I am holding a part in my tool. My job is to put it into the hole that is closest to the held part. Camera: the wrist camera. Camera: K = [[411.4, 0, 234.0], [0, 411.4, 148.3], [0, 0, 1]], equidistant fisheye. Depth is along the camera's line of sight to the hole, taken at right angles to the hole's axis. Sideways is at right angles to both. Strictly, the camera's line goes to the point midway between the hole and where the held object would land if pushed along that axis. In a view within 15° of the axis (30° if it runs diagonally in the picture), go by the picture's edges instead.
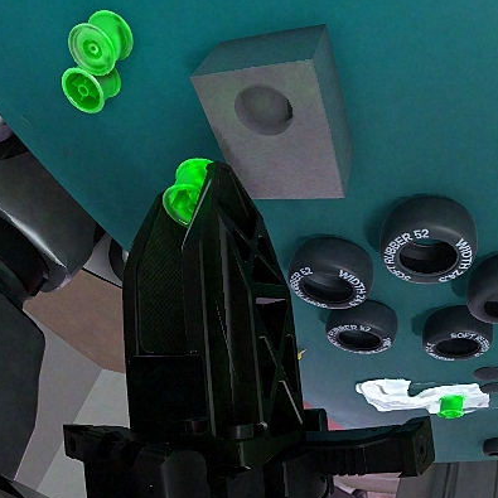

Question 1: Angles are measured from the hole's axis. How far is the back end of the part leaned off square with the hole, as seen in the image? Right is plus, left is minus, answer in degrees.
3.9°
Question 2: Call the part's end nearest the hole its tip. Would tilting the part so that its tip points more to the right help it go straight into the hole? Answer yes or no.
yes
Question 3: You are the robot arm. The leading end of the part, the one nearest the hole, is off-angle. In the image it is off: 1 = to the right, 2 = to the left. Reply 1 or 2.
2
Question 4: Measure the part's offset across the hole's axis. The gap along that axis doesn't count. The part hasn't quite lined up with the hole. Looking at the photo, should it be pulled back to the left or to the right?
It should be pulled back to the right.
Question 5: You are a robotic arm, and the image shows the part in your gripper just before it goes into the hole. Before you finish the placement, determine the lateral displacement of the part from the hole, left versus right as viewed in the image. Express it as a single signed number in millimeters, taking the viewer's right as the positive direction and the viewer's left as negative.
-5.7 mm
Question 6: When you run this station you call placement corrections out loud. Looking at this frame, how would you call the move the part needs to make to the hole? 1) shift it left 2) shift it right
2
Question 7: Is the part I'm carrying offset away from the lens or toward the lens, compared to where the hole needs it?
It's offset away from the lens.
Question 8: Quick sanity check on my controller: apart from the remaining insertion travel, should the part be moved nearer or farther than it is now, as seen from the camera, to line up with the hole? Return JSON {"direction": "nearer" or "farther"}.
{"direction": "nearer"}
